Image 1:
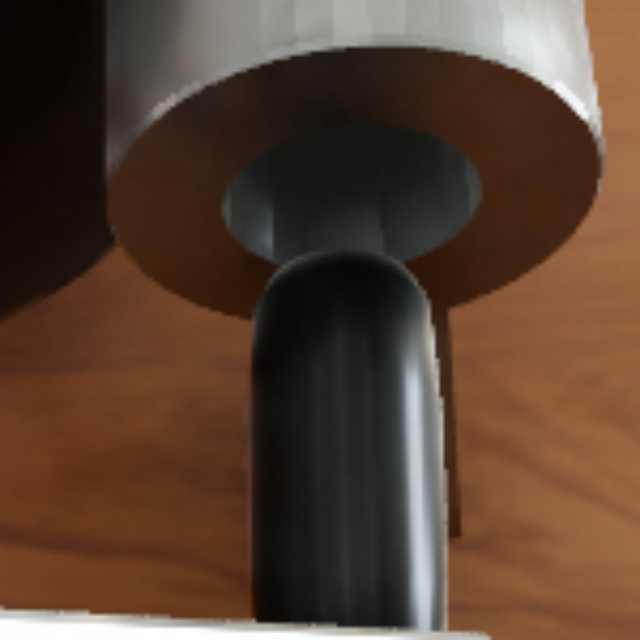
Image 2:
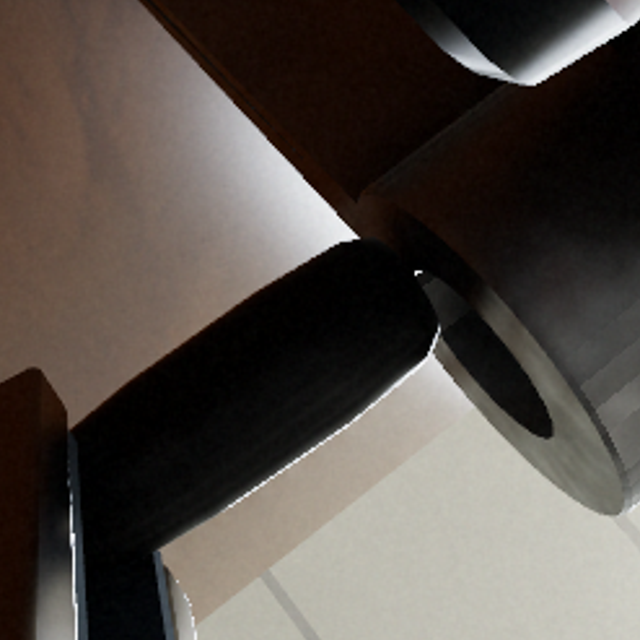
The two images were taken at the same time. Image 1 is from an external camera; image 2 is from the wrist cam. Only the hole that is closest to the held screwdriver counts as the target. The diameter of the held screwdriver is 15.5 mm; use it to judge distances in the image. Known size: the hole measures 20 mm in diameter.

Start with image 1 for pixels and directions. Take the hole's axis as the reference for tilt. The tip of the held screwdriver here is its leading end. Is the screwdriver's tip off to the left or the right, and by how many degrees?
The right, 2°
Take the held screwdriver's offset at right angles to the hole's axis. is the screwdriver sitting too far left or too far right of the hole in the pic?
too far left
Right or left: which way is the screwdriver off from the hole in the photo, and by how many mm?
Left, 1 mm
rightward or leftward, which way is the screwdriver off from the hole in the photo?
leftward
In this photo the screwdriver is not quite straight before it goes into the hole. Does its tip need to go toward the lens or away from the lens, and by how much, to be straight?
Away from the lens, 2°
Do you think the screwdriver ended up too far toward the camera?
No
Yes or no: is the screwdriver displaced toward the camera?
No
